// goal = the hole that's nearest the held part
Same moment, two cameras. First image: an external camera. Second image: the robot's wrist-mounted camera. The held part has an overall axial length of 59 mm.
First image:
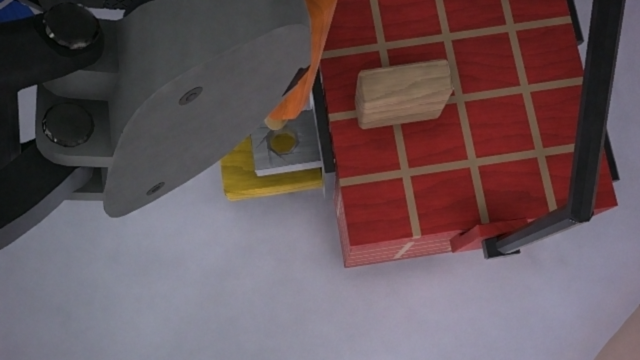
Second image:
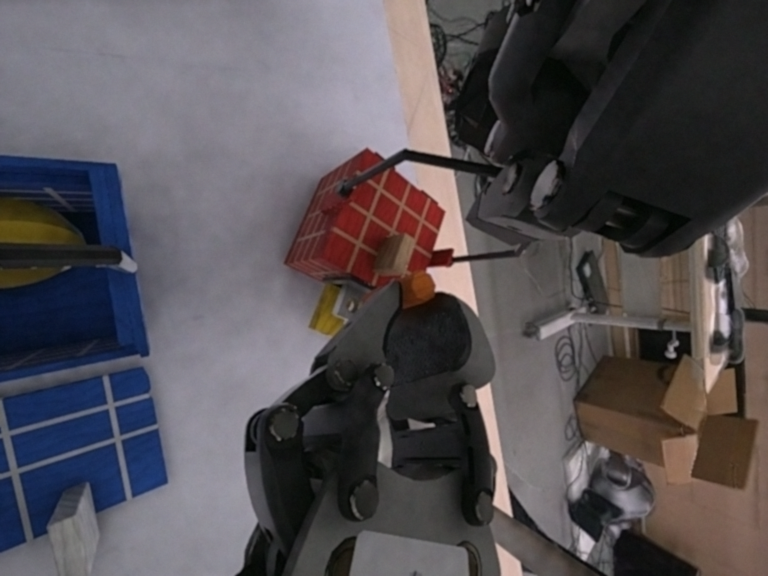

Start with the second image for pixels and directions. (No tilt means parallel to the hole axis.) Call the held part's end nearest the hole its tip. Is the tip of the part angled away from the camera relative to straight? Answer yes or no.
yes
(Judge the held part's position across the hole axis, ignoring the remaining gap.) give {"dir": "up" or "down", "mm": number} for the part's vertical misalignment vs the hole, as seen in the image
{"dir": "down", "mm": 1.0}
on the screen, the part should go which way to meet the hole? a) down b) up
b
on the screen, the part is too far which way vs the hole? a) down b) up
a
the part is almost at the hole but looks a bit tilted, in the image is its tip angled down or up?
its tip is angled down.
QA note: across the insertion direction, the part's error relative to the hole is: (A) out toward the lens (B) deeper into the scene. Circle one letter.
A
